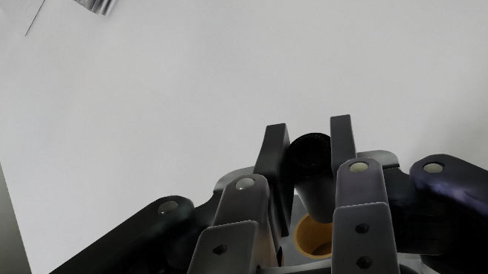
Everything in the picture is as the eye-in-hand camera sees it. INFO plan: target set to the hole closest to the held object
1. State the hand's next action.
Swing the held object's rear end 11.4° further from the camera, pivoting on its leading end. Move the held object 4.6 mm to the left. Then slide it straight in.
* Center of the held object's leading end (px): [327, 204]
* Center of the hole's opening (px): [322, 231]
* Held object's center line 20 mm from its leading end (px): [317, 174]
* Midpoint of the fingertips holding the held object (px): [312, 145]
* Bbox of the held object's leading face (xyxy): [306, 185, 348, 224]
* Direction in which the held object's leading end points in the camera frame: [0.17, 0.75, 0.64]
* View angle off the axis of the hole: 41.5°
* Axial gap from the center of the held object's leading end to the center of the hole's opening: 14.1 mm
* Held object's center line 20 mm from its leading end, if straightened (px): [317, 165]
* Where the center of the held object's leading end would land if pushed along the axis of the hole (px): [333, 228]
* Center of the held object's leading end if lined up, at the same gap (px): [315, 206]
